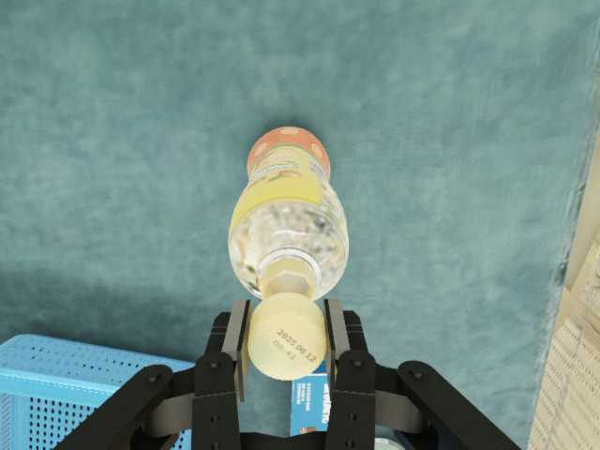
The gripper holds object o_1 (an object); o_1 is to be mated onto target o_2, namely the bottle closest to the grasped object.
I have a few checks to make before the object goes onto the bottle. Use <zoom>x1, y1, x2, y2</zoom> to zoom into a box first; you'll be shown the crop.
<zoom>210, 220, 360, 370</zoom>
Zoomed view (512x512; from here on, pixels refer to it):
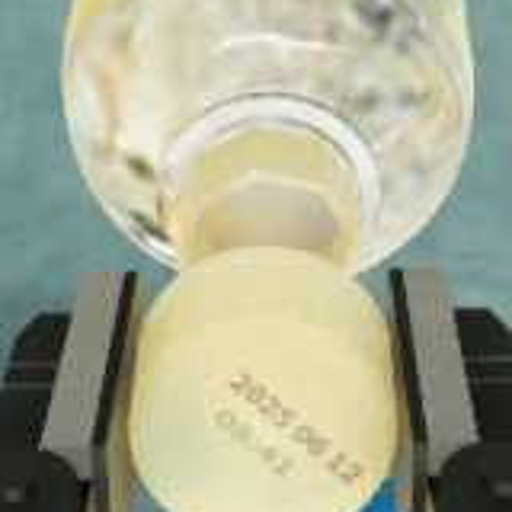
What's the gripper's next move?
Swing the object's tail end 5° farther from the camera, pivoting on its leading end. Then push it straight on.
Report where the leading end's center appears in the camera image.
(264, 359)
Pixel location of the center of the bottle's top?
(268, 252)
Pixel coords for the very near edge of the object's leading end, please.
(264, 244)
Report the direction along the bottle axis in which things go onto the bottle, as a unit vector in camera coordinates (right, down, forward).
[-0.02, -0.40, 0.92]
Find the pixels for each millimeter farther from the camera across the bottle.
6.4
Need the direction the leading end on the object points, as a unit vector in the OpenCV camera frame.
[-0.01, -0.33, 0.94]
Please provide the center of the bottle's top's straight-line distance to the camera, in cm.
21.7 cm
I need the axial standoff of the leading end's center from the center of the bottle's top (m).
0.0235
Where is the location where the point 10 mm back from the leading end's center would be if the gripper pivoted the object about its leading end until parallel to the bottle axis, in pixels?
(264, 411)
